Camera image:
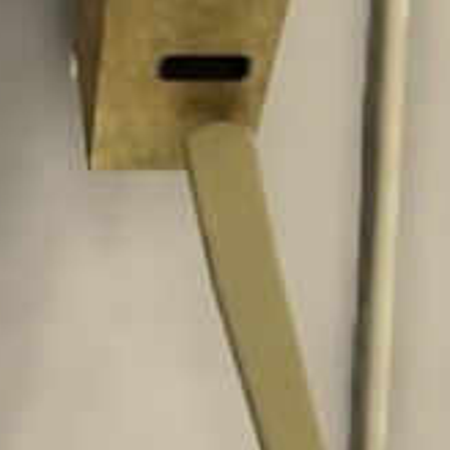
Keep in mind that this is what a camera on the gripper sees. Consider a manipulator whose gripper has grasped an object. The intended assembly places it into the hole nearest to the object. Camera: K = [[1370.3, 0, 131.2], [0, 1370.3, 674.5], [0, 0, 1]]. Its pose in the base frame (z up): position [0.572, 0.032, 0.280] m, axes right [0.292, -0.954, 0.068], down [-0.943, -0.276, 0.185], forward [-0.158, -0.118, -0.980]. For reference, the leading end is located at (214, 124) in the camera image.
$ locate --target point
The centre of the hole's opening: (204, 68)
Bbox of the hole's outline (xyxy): [160, 55, 247, 80]

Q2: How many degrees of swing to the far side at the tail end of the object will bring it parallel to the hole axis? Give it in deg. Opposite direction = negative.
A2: 1
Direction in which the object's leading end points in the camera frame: [-0.11, -0.92, 0.39]

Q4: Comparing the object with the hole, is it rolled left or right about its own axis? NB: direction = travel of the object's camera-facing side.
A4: Left

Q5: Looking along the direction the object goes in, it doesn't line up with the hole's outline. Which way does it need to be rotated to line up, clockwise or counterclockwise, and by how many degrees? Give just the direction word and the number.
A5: clockwise 6
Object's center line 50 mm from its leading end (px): (258, 383)

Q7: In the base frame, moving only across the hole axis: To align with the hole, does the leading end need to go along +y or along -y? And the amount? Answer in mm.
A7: +y, 4 mm

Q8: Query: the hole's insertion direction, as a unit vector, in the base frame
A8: [0.78, 0.31, -0.54]
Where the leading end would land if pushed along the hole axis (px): (213, 114)

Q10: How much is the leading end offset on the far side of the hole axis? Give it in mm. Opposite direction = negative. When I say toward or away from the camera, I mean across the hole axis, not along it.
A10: 10

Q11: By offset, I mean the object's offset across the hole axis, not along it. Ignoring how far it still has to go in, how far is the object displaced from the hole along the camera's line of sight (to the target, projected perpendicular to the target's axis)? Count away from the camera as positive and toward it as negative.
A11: +10 mm
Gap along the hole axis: 2 mm
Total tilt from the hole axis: 1 degree
